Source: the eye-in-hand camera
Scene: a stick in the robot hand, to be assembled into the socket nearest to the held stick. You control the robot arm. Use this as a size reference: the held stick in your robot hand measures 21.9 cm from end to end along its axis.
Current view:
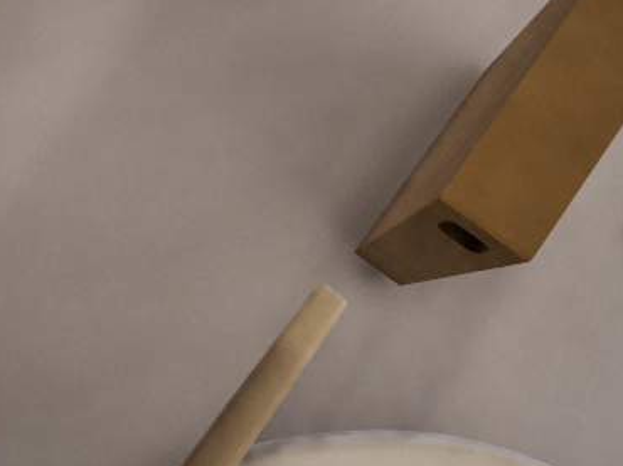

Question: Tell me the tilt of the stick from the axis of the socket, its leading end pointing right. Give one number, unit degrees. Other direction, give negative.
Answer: 0

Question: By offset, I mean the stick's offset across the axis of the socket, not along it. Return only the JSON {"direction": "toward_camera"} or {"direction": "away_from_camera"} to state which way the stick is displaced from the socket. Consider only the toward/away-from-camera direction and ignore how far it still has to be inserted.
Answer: {"direction": "toward_camera"}

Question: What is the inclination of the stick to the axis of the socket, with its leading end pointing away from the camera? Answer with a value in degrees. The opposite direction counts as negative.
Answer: +8

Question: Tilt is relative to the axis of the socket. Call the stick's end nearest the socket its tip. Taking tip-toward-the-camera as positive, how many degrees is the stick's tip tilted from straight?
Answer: -8 degrees

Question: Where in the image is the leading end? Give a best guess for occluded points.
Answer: x=331, y=294

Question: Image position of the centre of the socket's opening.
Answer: x=462, y=237

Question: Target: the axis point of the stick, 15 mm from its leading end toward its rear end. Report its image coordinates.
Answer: x=243, y=417

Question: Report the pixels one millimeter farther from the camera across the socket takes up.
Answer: 2.0

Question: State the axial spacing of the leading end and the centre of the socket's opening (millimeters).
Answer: 17.0 mm

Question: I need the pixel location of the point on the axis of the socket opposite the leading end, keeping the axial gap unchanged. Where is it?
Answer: x=385, y=347

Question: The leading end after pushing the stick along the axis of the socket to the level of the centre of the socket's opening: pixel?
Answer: x=424, y=165

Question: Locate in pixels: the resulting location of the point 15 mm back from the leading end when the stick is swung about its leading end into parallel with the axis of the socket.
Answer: x=244, y=416
